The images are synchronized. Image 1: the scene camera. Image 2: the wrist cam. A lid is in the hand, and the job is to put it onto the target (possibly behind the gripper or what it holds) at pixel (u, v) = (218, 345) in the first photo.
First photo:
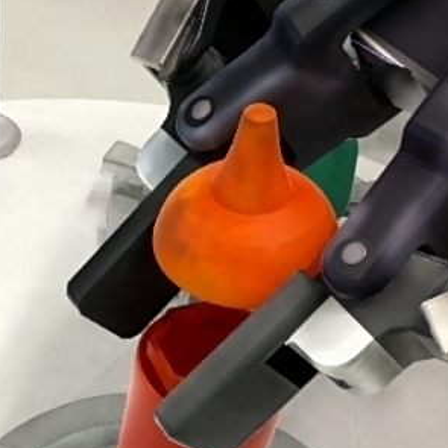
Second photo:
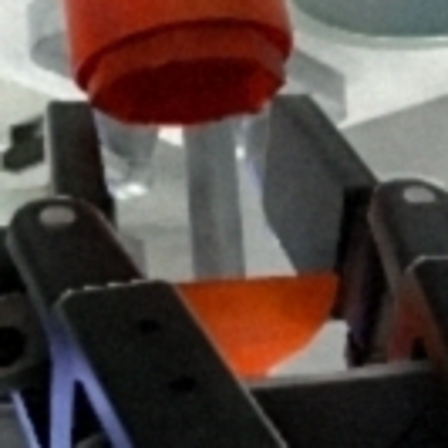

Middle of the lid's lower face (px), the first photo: (246, 243)
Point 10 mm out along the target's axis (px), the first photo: (226, 310)
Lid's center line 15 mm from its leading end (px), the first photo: (251, 178)
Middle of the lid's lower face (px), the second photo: (213, 282)
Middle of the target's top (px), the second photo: (187, 94)
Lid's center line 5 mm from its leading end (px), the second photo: (213, 317)
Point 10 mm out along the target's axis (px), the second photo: (192, 158)
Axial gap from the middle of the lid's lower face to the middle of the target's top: 28.4 mm
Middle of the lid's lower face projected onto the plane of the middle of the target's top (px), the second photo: (198, 95)
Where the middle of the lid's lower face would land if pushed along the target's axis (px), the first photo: (222, 351)
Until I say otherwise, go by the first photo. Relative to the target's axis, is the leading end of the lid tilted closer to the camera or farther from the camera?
Farther
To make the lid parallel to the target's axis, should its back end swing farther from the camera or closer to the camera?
Farther
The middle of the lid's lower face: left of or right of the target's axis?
Right
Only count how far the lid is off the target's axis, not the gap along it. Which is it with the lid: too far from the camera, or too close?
Too close to the camera, 1.5 mm.
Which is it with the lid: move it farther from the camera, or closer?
Move it farther from the camera, 1.5 mm.
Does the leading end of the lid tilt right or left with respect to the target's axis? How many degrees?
6.5 degrees right
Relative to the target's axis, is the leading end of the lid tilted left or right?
Right
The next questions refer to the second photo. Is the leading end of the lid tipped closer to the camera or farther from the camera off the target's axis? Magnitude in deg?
8.1 degrees closer
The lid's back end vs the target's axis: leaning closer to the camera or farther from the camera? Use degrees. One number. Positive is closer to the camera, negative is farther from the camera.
-8.1
